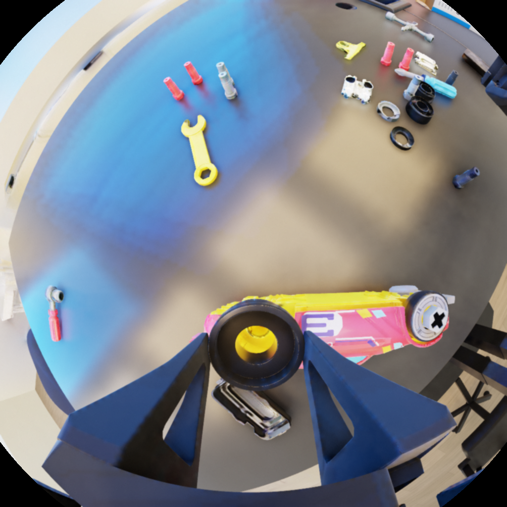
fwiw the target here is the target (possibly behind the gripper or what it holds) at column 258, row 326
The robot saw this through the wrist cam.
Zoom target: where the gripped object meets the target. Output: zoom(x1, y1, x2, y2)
zoom(180, 280, 310, 410)
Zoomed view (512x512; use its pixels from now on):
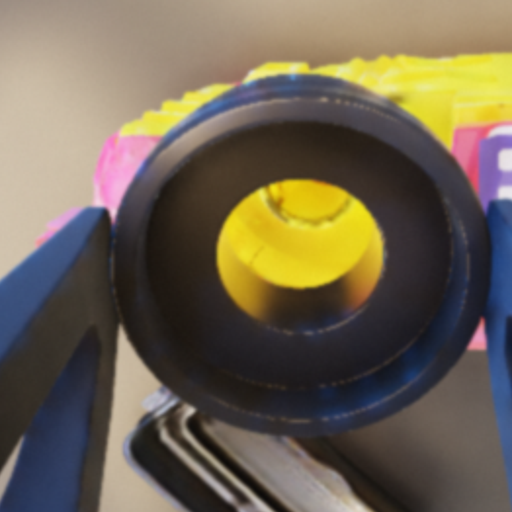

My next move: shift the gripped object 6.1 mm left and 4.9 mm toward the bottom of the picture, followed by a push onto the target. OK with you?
Not yet. Tilt the gripped object's back end 11° left, pivoting on its leading end. Then make that move, and guide it straight on.
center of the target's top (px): (307,181)
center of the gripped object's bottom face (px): (299,220)
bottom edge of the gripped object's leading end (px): (299,353)
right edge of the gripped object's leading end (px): (451,216)
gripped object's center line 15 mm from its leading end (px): (300,257)
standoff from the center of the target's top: 40.5 mm
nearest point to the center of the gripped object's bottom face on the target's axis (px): (258,248)
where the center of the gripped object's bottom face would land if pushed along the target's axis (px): (339,158)
